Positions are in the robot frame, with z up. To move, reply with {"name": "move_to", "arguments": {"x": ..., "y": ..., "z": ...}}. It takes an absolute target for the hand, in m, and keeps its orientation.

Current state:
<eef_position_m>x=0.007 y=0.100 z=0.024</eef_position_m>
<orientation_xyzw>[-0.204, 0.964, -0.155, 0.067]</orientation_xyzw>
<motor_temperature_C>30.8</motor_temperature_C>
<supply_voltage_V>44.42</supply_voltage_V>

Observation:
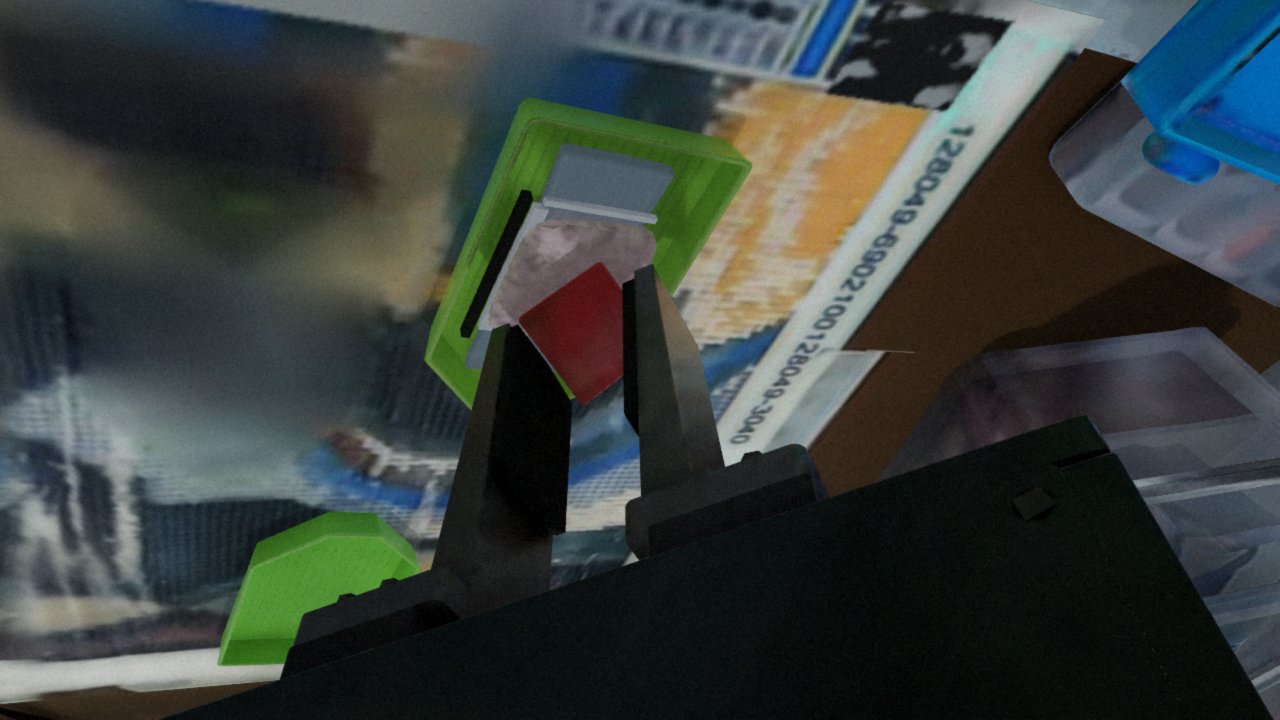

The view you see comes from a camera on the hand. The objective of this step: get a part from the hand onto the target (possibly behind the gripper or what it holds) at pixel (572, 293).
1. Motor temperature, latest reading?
30.8 C
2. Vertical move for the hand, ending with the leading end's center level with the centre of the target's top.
{"name": "move_to", "arguments": {"x": 0.007, "y": 0.100, "z": 0.013}}
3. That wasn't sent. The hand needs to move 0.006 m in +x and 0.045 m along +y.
{"name": "move_to", "arguments": {"x": 0.013, "y": 0.145, "z": 0.024}}
